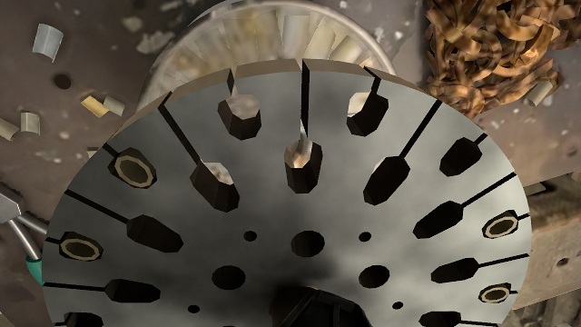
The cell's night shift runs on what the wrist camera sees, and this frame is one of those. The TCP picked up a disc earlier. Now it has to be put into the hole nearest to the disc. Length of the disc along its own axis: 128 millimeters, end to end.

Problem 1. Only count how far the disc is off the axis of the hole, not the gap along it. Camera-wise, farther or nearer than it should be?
Farther
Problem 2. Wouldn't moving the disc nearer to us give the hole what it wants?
Yes
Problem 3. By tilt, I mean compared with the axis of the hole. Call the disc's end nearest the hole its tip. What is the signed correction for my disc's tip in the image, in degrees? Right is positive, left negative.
-4°
